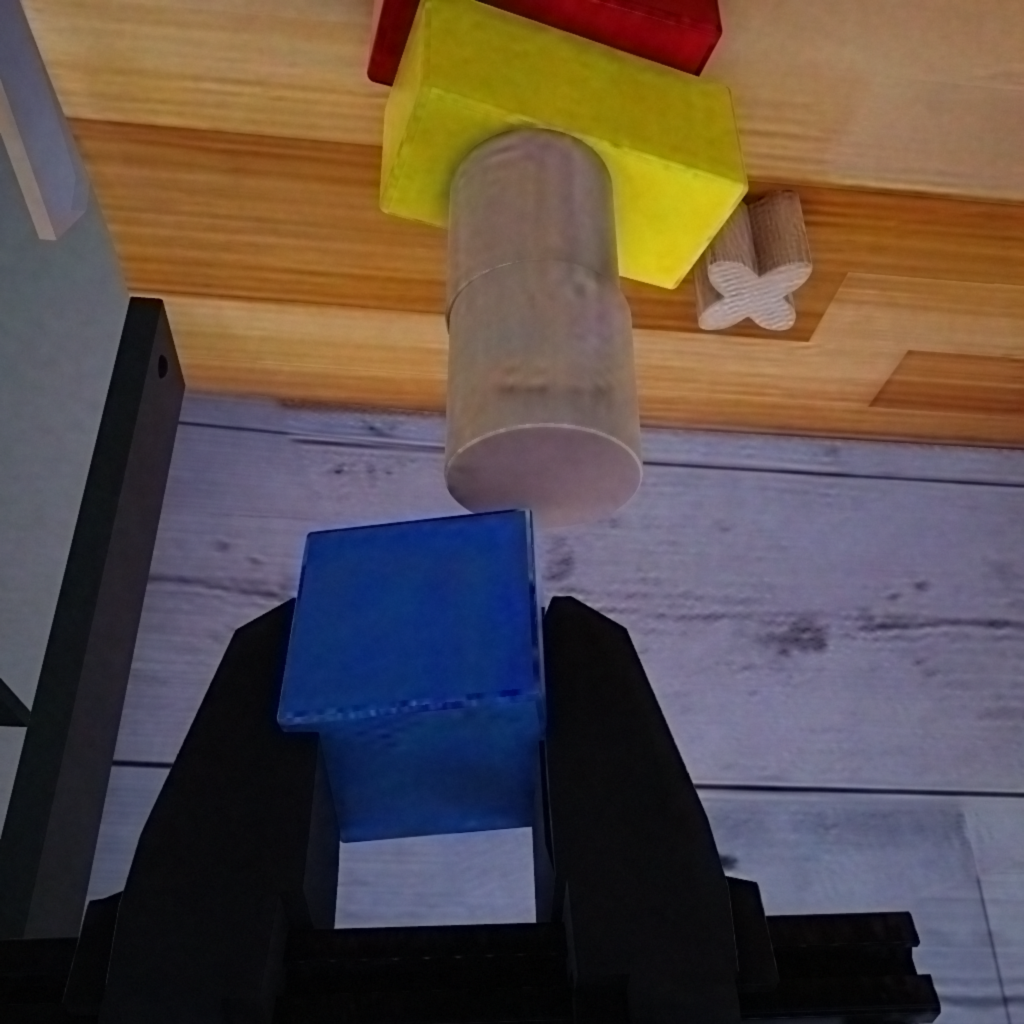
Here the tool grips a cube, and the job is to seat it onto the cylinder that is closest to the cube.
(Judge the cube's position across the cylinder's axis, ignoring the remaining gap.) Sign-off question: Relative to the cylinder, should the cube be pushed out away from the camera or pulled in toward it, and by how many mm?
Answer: Out away from the camera, 0.7 mm
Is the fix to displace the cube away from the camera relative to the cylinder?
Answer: Yes
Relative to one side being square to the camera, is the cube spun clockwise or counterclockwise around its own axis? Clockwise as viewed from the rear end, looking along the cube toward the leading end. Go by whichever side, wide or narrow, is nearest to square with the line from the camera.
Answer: Counterclockwise
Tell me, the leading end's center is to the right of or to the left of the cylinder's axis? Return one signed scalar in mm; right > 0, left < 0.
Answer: -14.9
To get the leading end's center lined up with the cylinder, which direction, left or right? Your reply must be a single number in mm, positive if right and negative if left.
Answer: 14.9
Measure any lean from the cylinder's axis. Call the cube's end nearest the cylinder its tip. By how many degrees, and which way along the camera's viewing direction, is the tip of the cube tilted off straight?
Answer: 14° away from the camera
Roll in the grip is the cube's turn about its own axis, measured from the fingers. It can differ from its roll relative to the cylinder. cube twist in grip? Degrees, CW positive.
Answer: -8°
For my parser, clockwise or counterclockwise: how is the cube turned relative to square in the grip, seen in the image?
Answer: counterclockwise
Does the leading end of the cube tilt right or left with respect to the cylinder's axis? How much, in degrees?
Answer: 2° left
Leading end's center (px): (437, 590)
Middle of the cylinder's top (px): (543, 482)
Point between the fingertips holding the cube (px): (436, 657)
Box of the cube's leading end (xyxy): [304, 504, 551, 664]
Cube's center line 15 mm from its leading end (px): (435, 682)
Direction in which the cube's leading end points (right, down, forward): [-0.03, -0.72, 0.69]
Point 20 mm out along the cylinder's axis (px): (546, 607)
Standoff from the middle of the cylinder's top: 18.0 mm
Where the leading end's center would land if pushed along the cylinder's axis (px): (441, 479)
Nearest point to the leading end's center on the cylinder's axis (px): (545, 593)
